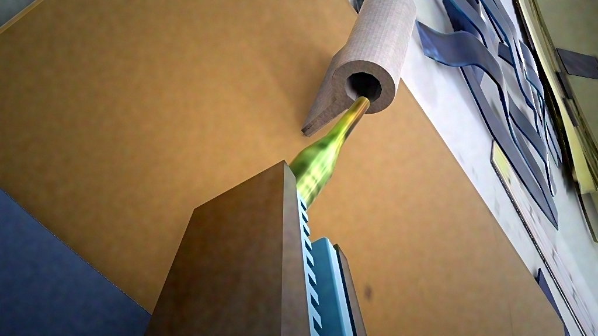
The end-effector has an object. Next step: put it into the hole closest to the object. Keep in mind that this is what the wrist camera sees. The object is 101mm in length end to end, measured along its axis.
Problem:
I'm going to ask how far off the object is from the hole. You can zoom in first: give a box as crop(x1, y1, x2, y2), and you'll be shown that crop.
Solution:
crop(280, 70, 430, 220)
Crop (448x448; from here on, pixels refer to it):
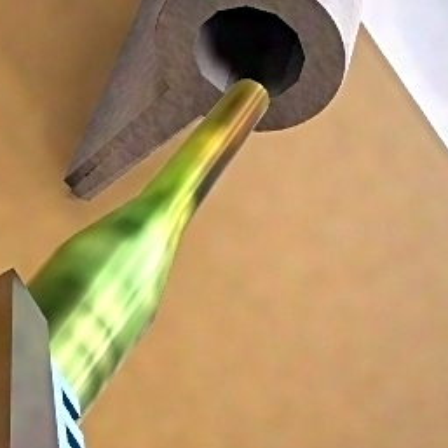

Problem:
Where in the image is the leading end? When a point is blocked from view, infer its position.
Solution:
(250, 97)

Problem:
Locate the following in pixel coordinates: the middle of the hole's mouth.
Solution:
(248, 54)

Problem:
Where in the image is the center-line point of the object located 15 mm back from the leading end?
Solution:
(168, 202)

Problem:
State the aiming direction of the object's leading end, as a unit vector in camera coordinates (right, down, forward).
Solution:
[0.46, -0.57, 0.68]

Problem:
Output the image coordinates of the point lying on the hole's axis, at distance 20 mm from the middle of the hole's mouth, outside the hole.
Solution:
(194, 214)

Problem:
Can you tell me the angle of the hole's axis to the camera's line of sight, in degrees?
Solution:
36.4

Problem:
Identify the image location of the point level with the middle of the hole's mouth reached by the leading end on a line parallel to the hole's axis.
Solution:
(266, 47)

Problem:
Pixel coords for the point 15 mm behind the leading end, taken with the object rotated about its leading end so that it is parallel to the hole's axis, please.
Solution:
(208, 223)

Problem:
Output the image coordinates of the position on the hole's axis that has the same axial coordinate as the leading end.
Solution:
(232, 103)

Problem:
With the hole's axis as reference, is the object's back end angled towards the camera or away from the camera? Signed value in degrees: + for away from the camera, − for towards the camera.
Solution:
-1.6

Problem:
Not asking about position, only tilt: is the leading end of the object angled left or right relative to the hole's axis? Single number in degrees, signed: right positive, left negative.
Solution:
12.1

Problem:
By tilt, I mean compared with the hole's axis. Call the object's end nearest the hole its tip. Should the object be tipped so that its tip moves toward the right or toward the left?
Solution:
Its tip should move toward the left.

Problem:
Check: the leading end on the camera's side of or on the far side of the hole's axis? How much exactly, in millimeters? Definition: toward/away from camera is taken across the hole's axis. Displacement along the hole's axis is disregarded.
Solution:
1 mm to the camera's side

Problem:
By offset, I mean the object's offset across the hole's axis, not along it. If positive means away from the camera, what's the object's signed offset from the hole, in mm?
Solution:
-1 mm
